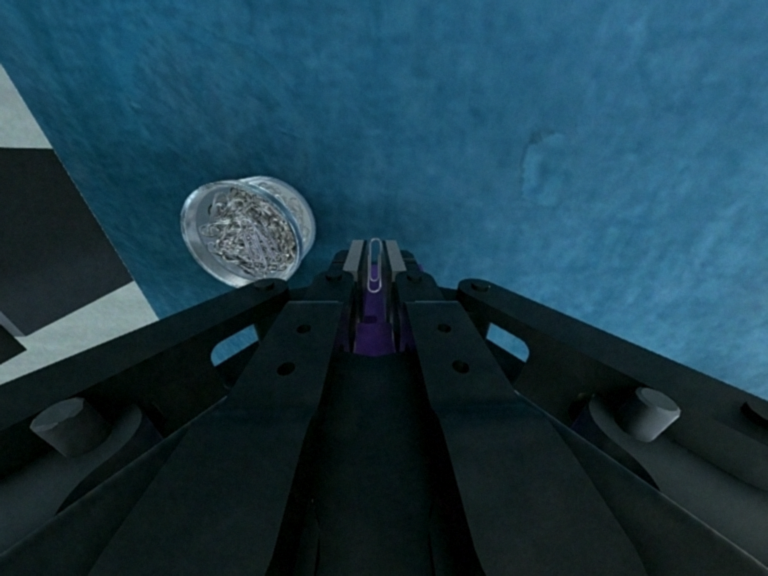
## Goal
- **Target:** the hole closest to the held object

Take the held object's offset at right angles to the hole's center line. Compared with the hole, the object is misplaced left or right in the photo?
Right

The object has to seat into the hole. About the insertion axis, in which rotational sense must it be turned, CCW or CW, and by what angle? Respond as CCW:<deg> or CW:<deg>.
CW:15

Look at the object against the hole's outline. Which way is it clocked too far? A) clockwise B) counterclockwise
B

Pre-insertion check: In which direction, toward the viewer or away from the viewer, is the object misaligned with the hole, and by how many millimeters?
Away from the viewer, 15 mm

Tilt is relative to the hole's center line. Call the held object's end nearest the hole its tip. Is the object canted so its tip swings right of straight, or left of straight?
Left

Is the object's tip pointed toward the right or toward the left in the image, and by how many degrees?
Toward the left, 2°

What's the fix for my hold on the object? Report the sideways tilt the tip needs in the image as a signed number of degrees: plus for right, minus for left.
2°

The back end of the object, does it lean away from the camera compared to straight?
Yes

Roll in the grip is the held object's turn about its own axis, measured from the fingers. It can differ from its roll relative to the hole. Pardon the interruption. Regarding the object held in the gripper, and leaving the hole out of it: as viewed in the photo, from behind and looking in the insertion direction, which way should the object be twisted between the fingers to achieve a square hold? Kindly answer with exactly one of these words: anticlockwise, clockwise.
clockwise

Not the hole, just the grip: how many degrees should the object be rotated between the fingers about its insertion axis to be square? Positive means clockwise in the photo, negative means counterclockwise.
15°

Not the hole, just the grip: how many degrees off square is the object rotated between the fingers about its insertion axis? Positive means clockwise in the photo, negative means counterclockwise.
-15°
